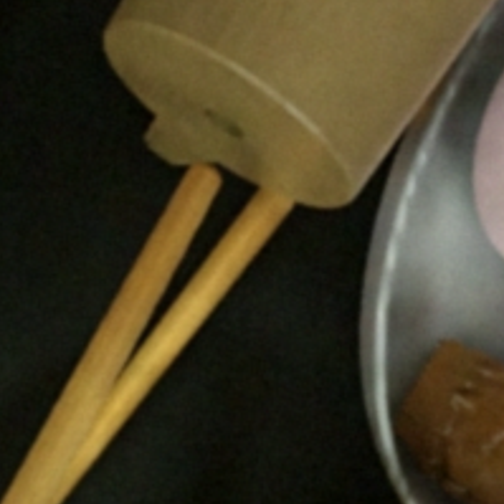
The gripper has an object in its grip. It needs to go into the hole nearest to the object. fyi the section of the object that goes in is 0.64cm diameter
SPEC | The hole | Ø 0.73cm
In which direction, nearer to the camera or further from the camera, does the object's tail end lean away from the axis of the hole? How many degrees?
Nearer, 13.8°

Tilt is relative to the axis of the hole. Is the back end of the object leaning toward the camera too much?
Yes

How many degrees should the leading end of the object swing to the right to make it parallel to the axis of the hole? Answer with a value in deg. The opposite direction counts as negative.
+4.4

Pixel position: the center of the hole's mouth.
(224, 123)

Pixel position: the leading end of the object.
(208, 170)

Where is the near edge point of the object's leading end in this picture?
(212, 162)

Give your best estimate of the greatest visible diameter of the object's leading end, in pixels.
35 px

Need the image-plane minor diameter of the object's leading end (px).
17 px

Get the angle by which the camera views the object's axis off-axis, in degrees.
64.8°

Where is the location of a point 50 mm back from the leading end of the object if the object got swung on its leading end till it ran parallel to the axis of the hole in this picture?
(33, 439)

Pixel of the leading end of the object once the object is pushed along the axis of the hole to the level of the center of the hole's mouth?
(234, 128)

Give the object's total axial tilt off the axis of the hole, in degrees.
14.5°
